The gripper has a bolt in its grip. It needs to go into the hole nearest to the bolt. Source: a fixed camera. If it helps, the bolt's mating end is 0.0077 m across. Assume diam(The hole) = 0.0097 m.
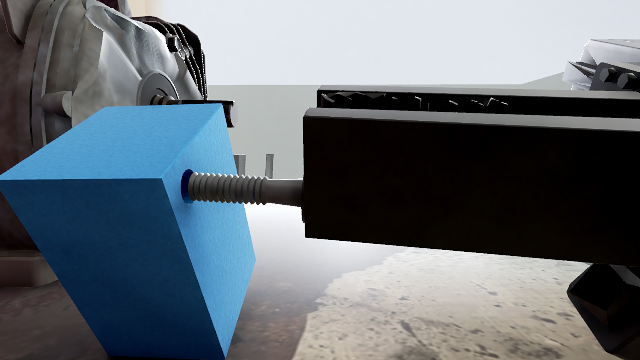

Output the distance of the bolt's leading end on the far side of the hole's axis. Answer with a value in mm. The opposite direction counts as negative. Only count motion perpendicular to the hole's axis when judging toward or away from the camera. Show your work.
Leading end at (194, 186), hole at (189, 187)
Gap along the axis ≈ 1.8 mm
Pushed straight in, it lands at (188, 186)
Its miss has a component of 1.0 px to the near side
Scale that way ≈ 1.71 px/mm
Offset = 1.0 / 1.71 = 0.6 mm
Final answer: -0.6
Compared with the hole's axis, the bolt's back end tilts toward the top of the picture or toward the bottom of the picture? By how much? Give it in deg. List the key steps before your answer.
Leading end at (194, 186)
20 mm back along its center line: (267, 191)
If it were straight, that would be at (267, 186)
The difference has a component of 4.9 px toward the bottom of the picture
At about 3.81 px/mm, that's 4.9 / 3.81 = 1.3 mm
Its back end leans asin(1.3 / 20) = 4° that way, so its leading end points toward the top of the picture
Final answer: 4° down
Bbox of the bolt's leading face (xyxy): [188, 172, 200, 201]
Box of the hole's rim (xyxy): [180, 169, 197, 205]
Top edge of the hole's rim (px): (189, 168)
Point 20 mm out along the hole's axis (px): (261, 186)
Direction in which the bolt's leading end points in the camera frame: [-0.99, -0.06, 0.09]
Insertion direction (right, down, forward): [-1.00, 0.01, 0.10]
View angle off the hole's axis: 64°
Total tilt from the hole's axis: 4°
